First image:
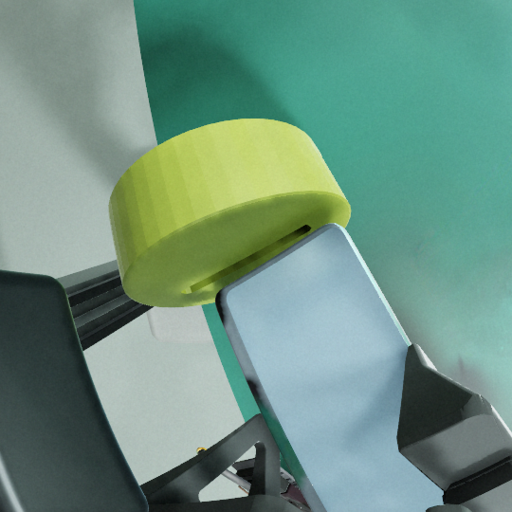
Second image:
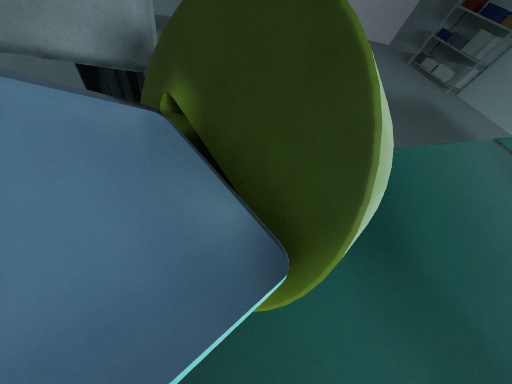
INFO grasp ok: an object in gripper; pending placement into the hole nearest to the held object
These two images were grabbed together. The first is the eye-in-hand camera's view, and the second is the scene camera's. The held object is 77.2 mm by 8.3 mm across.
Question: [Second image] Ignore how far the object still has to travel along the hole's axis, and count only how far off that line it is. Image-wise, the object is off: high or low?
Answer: Low
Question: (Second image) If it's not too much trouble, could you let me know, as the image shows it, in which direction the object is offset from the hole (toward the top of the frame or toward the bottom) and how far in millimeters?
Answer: Toward the bottom of the frame, 7 mm
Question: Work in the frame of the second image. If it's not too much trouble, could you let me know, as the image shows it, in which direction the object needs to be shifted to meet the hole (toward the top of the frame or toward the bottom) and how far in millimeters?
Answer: Toward the top of the frame, 7 mm
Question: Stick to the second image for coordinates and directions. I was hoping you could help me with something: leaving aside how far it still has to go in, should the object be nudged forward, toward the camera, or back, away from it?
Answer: back
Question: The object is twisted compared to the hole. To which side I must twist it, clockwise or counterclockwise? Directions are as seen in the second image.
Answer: Clockwise
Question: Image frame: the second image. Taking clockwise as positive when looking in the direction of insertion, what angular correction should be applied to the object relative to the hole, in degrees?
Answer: 8°
